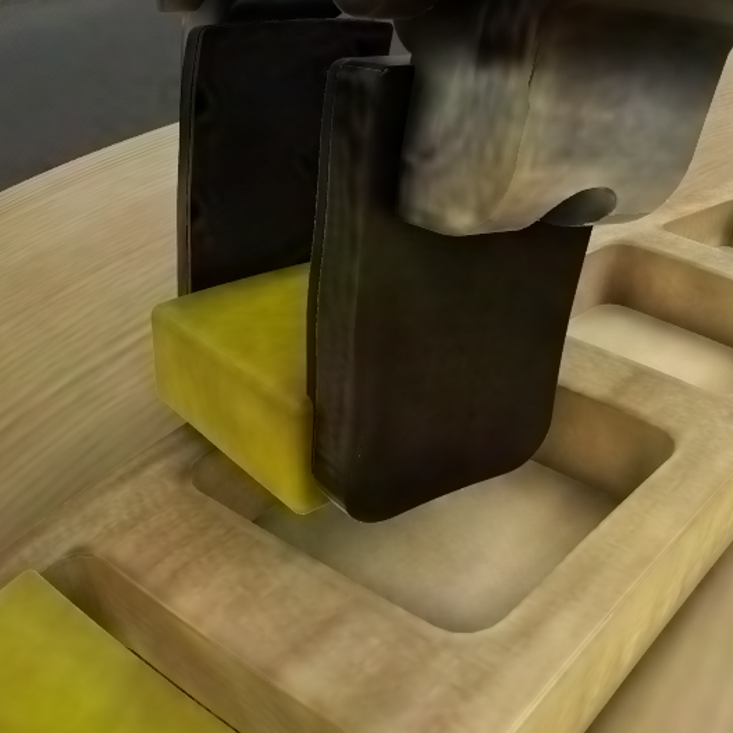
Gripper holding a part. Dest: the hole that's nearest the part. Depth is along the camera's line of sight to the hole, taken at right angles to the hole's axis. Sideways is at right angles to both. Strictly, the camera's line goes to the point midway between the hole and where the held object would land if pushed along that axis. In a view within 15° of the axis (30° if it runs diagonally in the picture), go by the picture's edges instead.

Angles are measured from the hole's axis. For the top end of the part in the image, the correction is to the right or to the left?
left
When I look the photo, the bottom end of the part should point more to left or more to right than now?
right
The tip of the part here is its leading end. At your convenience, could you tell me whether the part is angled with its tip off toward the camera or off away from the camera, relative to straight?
Toward
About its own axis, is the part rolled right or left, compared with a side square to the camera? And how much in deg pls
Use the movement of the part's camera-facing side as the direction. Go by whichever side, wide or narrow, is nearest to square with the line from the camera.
34° right
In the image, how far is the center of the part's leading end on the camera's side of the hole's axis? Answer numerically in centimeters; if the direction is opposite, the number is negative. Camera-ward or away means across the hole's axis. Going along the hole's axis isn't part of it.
-0.71
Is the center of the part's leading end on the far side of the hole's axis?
Yes
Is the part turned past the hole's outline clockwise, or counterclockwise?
clockwise
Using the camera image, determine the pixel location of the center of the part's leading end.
(345, 401)
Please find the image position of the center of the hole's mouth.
(436, 448)
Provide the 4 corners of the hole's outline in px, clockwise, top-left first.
(172, 473), (419, 329), (690, 439), (474, 647)
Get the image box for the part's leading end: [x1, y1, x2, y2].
[154, 323, 551, 523]
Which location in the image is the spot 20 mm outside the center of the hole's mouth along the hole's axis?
(446, 262)
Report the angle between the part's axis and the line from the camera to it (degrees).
63
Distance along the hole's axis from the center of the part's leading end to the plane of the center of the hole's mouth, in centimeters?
0.19 cm
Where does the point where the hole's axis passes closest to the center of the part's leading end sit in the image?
(436, 432)
